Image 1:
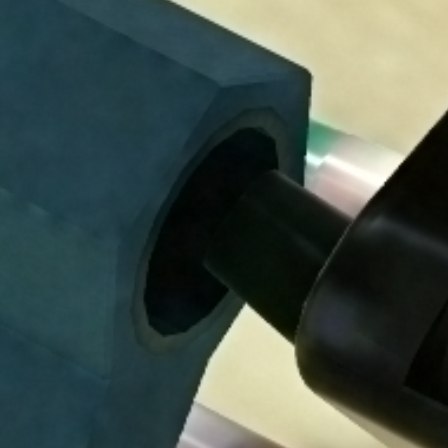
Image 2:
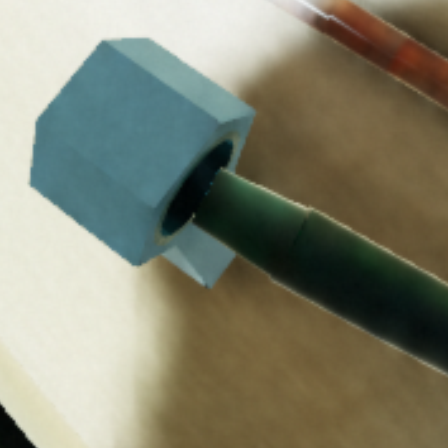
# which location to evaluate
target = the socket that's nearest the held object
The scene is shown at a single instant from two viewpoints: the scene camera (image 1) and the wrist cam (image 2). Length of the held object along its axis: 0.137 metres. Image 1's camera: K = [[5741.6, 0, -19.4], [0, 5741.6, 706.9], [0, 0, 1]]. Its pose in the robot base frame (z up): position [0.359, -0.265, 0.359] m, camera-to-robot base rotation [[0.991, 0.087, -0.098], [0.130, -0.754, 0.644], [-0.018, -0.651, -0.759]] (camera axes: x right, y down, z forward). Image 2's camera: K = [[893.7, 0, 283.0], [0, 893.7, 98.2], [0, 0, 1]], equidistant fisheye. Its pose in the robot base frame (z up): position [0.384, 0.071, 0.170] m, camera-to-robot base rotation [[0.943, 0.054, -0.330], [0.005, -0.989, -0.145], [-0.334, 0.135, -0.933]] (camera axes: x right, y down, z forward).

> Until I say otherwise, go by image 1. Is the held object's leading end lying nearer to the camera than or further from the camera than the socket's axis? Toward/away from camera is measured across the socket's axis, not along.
Nearer
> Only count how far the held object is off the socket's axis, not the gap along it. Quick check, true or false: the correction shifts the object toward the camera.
False
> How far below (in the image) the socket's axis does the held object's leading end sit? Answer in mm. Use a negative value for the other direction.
-1.8
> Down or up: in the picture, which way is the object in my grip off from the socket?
up
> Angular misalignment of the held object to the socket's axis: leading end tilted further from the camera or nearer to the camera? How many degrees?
Nearer, 11 deg
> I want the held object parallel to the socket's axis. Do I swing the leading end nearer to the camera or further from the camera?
Further
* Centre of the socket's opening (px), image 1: (211, 231)
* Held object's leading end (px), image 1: (238, 217)
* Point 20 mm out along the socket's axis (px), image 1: (432, 346)
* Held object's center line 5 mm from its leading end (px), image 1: (290, 256)
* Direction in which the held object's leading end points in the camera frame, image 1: [-0.77, -0.60, 0.22]
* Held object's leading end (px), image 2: (204, 194)
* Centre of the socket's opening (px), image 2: (197, 188)
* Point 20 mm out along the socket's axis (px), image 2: (312, 269)
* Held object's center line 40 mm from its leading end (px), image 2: (446, 329)
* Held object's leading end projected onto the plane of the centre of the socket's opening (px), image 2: (194, 187)
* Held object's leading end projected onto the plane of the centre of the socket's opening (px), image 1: (218, 207)
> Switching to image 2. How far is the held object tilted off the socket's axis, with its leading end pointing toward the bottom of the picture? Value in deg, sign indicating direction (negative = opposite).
6
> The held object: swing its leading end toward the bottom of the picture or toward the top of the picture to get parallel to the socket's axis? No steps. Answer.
Up
